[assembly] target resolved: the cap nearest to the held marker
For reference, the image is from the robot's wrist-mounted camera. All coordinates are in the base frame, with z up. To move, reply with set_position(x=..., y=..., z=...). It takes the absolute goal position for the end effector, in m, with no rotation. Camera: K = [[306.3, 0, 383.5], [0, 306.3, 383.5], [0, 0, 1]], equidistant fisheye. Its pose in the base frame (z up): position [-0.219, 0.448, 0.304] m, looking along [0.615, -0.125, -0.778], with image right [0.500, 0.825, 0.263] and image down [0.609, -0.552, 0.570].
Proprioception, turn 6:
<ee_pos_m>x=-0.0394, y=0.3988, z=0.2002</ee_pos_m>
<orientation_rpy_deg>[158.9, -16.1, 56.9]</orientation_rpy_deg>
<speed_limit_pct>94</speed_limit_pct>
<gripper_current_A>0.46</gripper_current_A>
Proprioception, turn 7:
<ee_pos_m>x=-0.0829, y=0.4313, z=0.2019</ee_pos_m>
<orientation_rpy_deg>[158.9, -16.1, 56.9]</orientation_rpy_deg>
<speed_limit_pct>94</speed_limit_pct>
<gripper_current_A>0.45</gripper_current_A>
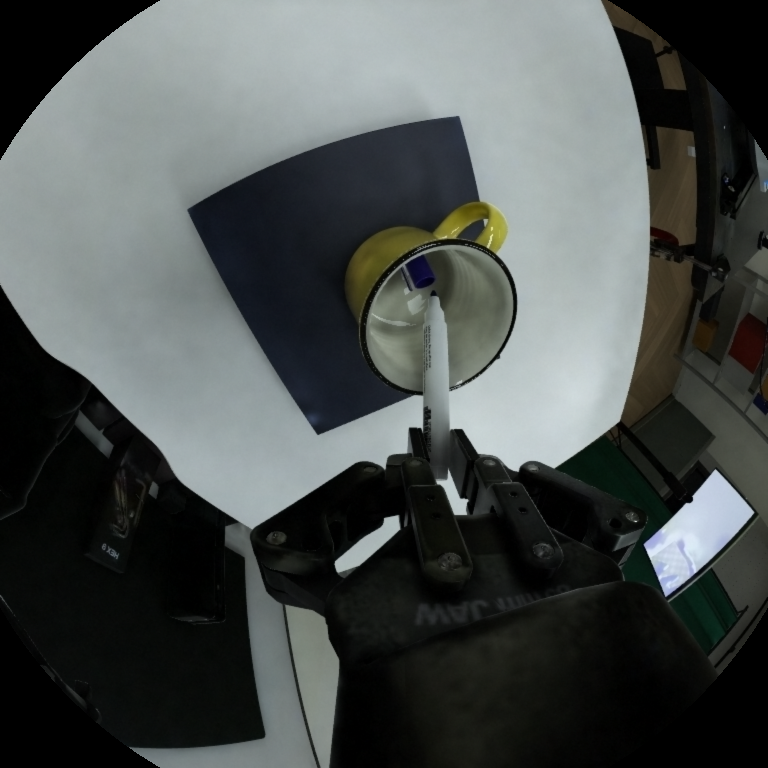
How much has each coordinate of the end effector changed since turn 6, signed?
x=-0.0435, y=0.0325, z=0.0017
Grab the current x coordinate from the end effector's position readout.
-0.0829 m
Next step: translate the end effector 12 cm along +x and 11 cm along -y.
set_position(x=0.0371, y=0.3213, z=0.2019)
